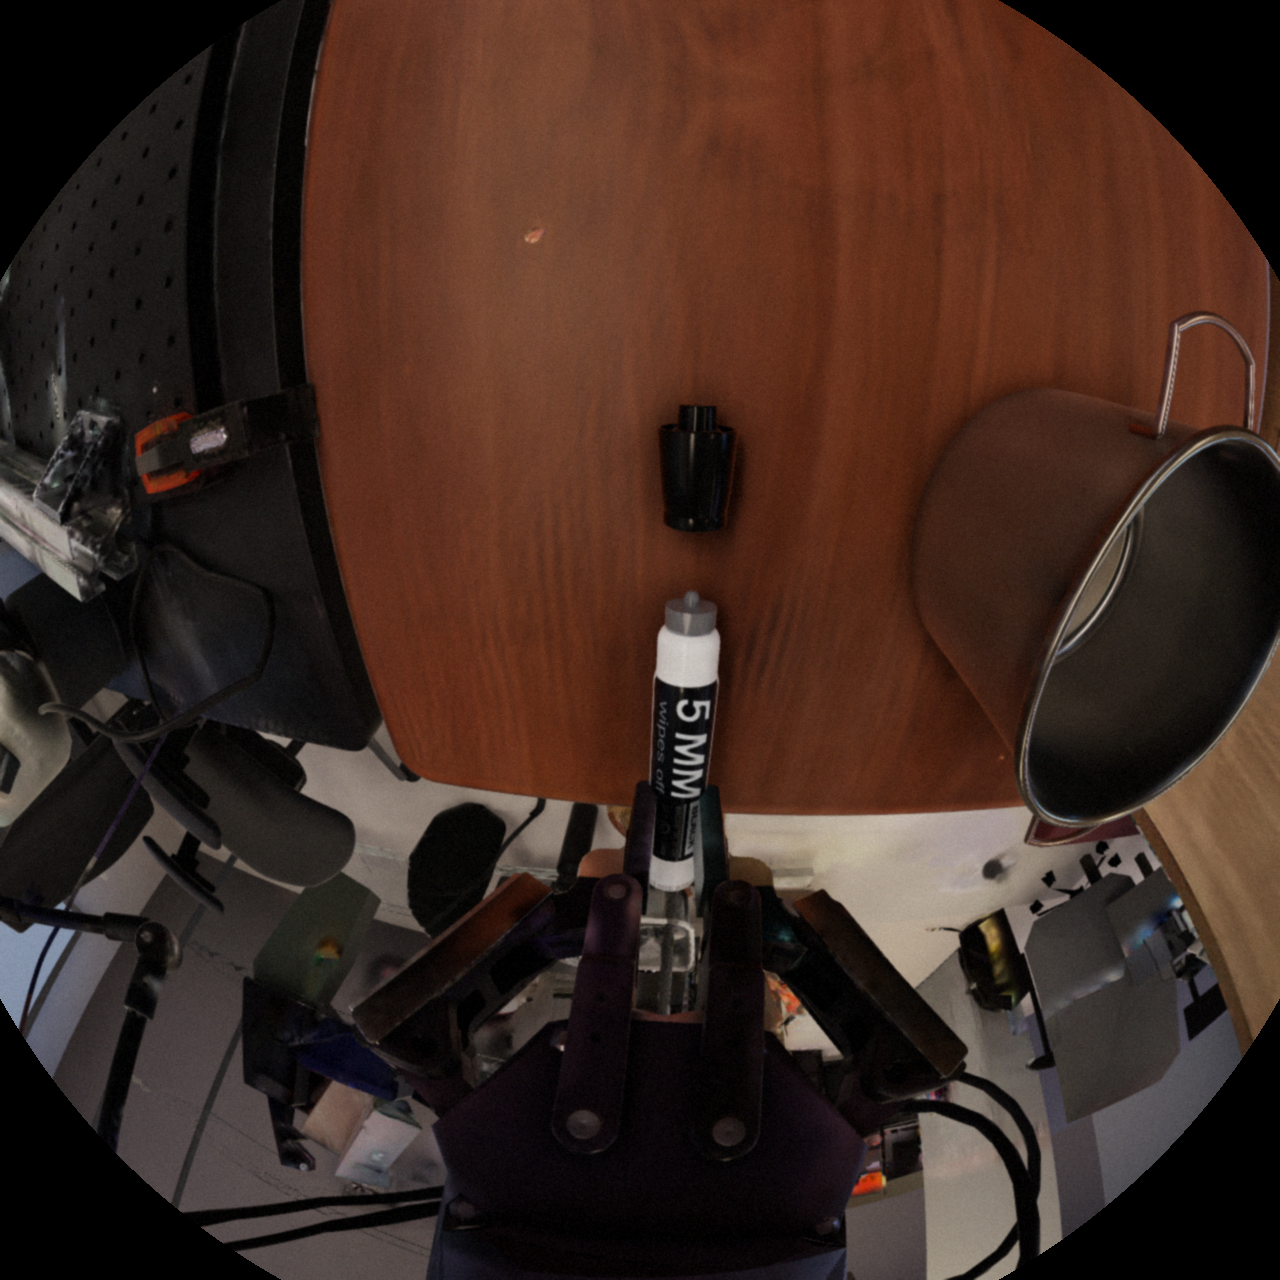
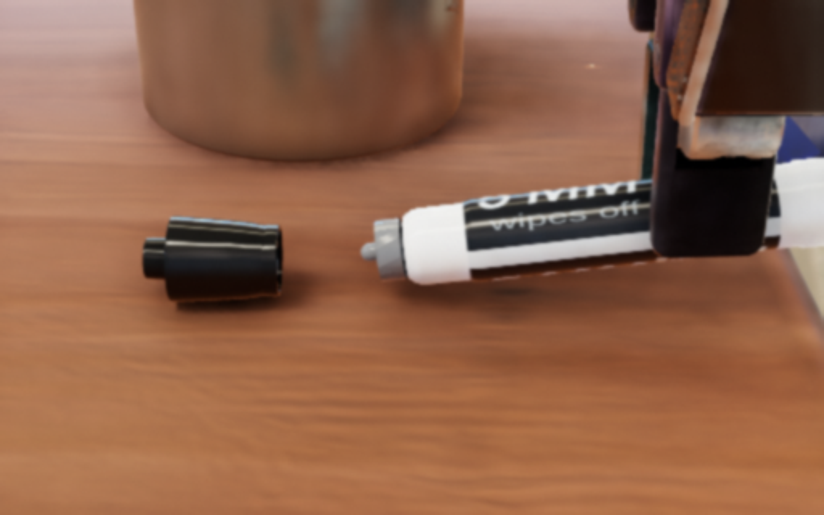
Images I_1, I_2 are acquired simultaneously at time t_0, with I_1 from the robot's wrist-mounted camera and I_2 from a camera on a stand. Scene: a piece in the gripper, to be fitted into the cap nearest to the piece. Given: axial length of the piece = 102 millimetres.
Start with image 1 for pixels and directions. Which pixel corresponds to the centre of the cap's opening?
(694, 522)

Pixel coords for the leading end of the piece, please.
(692, 590)

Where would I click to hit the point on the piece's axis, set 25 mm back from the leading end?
(686, 679)

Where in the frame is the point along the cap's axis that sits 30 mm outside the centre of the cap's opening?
(690, 630)

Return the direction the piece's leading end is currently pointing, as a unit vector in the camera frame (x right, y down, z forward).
[0.02, -0.92, -0.38]

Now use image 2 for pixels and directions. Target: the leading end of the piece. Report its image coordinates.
(360, 253)

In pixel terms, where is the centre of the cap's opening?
(279, 260)

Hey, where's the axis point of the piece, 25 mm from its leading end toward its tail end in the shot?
(477, 240)

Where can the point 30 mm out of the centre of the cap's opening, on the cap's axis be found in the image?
(419, 262)

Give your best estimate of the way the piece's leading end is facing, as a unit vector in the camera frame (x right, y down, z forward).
[-0.99, 0.11, 0.08]

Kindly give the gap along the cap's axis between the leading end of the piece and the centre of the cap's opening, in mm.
17.3

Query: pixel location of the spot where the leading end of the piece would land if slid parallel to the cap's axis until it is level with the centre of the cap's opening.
(279, 251)

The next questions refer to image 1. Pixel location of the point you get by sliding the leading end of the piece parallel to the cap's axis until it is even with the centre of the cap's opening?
(694, 525)

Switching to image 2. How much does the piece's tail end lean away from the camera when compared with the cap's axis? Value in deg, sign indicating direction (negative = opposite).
-6

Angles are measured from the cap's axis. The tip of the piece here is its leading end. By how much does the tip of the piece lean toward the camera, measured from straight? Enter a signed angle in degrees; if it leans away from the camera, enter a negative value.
-6°

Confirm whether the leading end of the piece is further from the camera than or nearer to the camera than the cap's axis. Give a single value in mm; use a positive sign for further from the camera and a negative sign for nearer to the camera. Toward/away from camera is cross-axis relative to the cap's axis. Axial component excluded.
-1.1

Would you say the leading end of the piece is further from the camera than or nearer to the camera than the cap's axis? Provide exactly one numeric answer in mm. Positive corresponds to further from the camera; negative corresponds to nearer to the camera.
-1.1

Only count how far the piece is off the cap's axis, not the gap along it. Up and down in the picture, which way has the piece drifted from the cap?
Up

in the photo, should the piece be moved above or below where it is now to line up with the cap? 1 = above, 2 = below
2

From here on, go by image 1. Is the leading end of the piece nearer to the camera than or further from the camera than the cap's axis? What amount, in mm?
2.2 mm nearer
